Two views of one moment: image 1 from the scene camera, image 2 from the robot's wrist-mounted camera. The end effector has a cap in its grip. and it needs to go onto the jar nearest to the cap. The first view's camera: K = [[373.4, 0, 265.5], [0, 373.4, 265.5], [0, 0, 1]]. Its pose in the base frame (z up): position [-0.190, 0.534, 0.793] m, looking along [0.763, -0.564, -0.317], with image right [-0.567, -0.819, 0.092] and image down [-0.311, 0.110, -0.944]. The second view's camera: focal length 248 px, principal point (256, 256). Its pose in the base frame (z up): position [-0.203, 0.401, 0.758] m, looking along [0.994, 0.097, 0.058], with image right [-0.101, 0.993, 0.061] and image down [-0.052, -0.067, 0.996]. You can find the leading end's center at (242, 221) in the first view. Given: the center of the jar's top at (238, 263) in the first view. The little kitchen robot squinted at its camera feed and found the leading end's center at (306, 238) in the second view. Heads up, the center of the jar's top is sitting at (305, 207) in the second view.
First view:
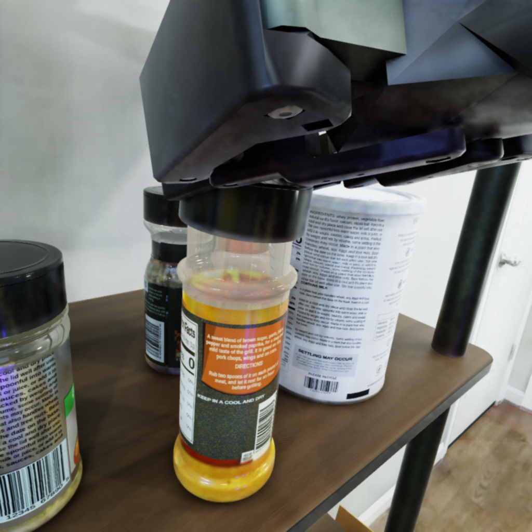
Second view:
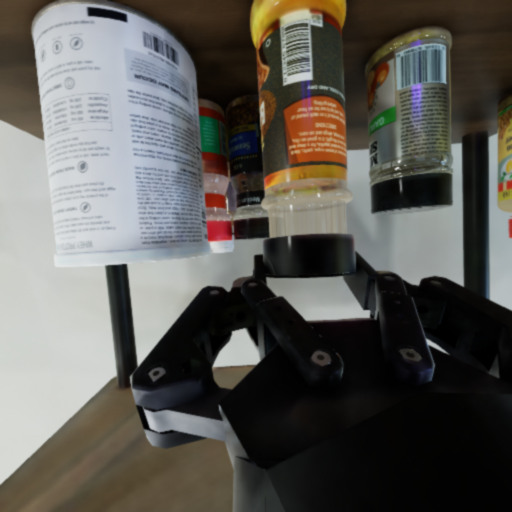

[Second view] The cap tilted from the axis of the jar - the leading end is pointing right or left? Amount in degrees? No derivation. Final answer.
Right, 0.2°

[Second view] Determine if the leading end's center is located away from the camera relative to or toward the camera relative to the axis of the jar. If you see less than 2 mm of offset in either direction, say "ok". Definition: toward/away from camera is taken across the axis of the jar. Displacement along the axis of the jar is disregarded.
ok

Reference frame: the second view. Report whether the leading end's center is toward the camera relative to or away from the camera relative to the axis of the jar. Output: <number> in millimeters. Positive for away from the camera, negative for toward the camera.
-0.3

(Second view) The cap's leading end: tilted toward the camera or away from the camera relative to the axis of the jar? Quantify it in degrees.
Away, 5.1°

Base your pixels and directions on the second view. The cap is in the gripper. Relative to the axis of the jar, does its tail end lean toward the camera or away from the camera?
Toward
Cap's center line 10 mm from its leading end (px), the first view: (245, 199)
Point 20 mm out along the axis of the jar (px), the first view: (241, 220)
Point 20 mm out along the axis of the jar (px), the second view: (307, 239)
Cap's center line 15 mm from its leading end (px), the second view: (307, 263)
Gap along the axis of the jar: 19.4 mm
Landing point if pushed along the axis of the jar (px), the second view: (305, 207)
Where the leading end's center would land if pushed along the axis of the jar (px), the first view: (239, 263)

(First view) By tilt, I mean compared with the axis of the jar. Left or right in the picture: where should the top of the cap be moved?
Left

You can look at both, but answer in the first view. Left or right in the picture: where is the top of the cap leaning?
Right
